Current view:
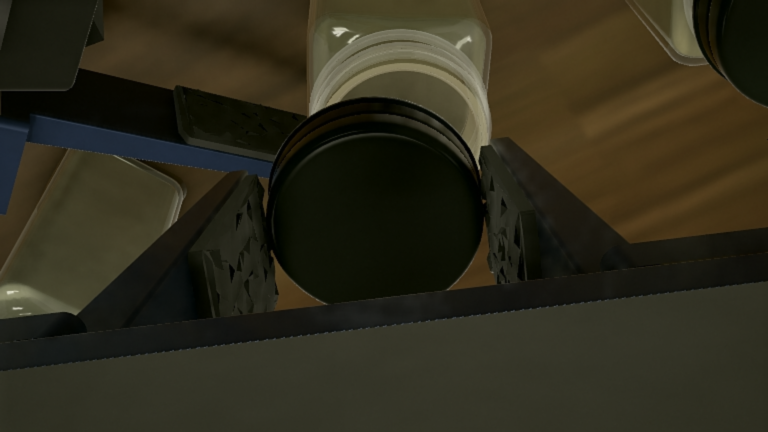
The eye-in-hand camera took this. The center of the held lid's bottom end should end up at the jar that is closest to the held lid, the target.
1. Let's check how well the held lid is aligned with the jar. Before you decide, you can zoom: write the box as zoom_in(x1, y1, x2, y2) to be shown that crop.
zoom_in(170, 0, 540, 370)
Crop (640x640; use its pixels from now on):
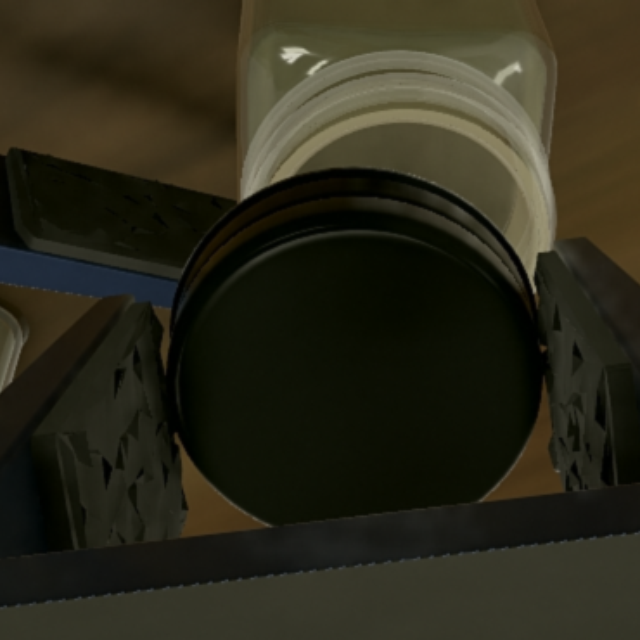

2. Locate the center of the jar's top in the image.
(401, 247)

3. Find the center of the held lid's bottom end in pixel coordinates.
(354, 338)

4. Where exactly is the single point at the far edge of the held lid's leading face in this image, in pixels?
(369, 492)

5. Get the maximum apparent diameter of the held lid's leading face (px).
367

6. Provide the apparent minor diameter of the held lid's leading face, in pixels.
327

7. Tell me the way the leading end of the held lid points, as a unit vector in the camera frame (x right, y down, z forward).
[-0.01, -0.47, 0.88]

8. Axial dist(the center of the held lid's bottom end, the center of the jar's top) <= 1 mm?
No

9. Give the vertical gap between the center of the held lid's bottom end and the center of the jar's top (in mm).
12.3

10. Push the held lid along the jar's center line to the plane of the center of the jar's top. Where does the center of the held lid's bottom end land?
(351, 284)

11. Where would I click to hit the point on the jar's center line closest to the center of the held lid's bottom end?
(407, 300)

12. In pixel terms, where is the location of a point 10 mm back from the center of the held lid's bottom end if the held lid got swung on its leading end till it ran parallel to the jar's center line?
(357, 387)

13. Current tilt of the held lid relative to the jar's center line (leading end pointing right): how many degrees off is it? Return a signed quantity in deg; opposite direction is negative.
1

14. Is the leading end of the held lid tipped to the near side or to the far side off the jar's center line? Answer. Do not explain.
Far side

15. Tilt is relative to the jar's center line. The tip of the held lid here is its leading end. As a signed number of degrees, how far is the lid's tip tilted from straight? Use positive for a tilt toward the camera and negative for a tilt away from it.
-5°

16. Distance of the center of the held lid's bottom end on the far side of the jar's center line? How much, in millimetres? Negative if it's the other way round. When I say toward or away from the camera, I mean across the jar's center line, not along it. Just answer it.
4.4

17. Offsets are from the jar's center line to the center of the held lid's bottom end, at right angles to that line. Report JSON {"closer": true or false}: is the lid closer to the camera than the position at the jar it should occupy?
{"closer": false}
